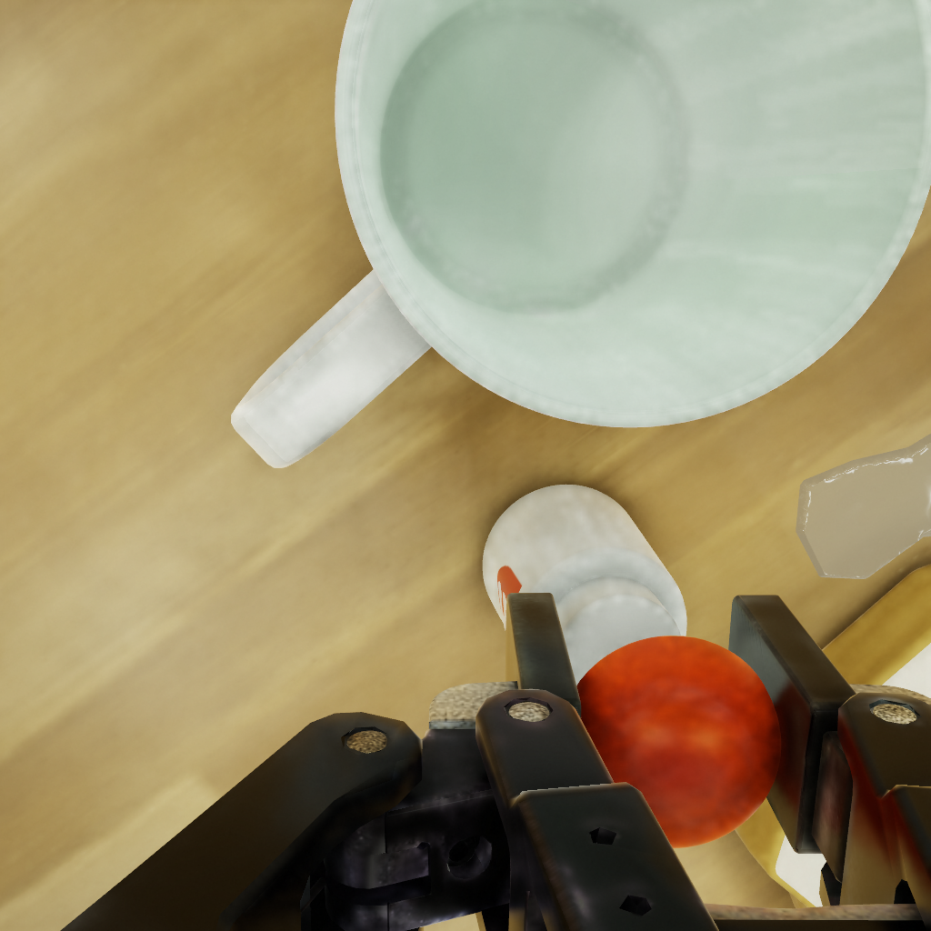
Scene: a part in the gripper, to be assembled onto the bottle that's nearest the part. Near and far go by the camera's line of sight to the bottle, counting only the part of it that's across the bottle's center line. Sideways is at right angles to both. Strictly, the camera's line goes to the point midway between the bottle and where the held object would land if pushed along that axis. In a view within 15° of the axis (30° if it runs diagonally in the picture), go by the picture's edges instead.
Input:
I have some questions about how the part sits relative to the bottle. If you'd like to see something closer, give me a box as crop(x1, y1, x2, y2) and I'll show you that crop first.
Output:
crop(480, 540, 870, 930)
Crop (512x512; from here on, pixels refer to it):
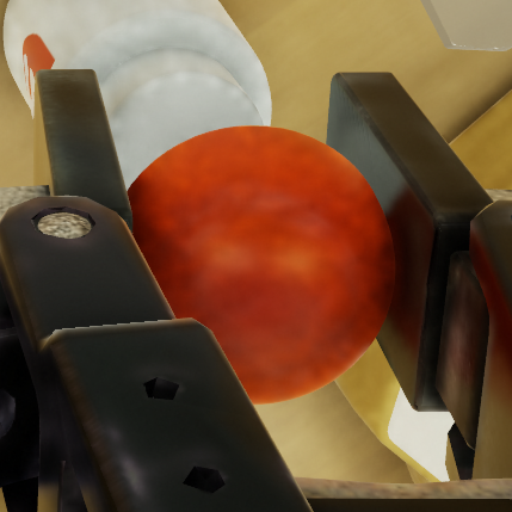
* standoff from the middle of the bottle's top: 29 mm
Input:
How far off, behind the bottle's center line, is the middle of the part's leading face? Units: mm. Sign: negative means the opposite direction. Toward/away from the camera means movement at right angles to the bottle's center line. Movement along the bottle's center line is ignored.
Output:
-2
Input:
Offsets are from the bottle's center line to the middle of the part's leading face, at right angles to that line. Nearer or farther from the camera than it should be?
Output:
nearer
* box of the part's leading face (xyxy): [105, 122, 382, 370]
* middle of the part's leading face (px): [244, 249]
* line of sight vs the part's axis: 32 degrees
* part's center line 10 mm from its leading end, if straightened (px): [273, 297]
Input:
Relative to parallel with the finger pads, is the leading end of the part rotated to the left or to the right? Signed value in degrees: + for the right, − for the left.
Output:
0
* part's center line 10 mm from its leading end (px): [264, 302]
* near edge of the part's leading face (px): [177, 140]
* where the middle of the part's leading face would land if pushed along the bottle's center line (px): [177, 140]
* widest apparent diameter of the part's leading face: 281 px
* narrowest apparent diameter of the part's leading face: 245 px
